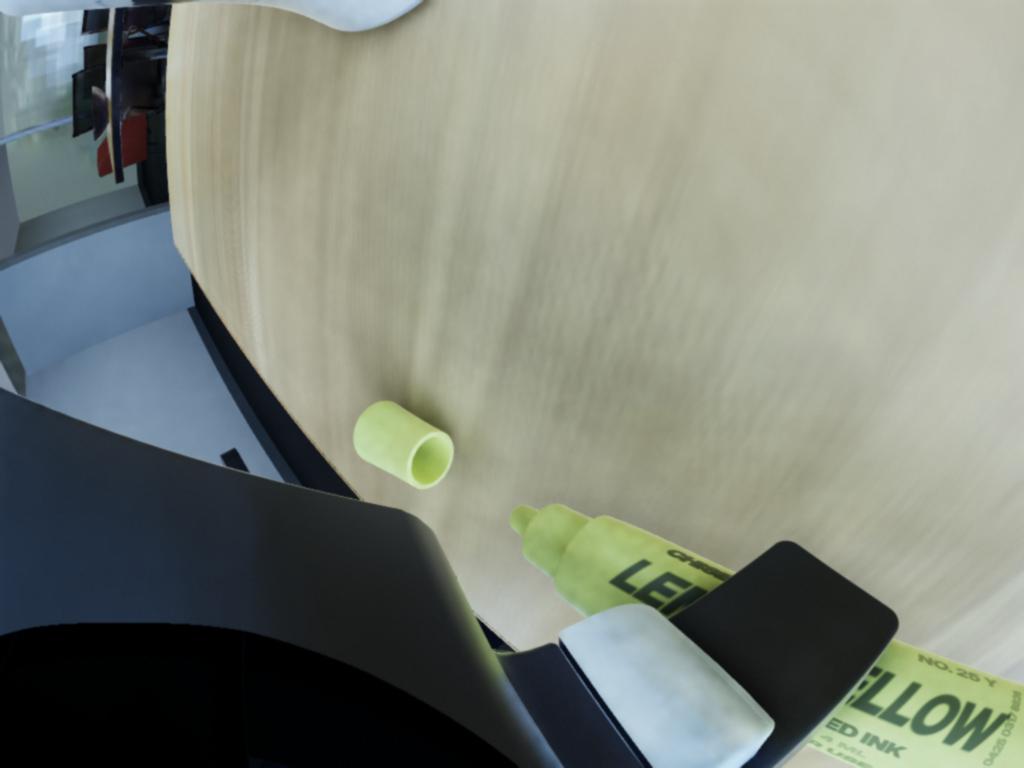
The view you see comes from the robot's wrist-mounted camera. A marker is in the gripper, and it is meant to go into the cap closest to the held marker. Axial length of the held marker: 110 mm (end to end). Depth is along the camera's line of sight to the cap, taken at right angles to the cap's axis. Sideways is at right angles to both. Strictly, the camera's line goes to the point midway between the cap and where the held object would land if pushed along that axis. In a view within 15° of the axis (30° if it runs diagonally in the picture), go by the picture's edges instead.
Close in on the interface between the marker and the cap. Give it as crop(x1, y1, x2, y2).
crop(270, 250, 640, 620)
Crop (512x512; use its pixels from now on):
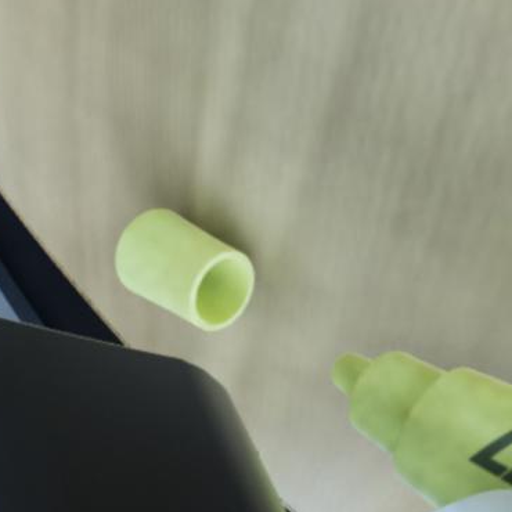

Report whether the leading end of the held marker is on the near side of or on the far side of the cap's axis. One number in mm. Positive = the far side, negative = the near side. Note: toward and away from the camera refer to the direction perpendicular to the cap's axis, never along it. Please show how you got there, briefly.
Leading end at (335, 362), cap at (223, 291)
Gap along the axis ≈ 32.3 mm
Pushed straight in, it lands at (190, 282)
Its miss has a component of 33.1 px to the near side
Scale that way ≈ 3.81 px/mm
Offset = 33.1 / 3.81 = 8.7 mm
=> -8.7

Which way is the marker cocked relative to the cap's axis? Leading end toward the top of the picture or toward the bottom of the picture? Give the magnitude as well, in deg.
4 degrees up

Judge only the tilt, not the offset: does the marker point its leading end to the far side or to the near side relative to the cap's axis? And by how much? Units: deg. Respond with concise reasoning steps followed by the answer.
If it were straight, the marker would be seen about 61° from end-on
It's seen about 52° from end-on
Its back end leans 61 - 52 = 9° to the near side, so its leading end points to the far side
=> 9 degrees to the far side
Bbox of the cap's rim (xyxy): [195, 258, 249, 324]
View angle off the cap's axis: 49 degrees
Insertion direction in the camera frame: [-0.77, -0.26, 0.58]
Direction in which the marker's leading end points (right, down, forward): [-0.66, -0.23, 0.71]
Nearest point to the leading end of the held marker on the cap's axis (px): (364, 366)
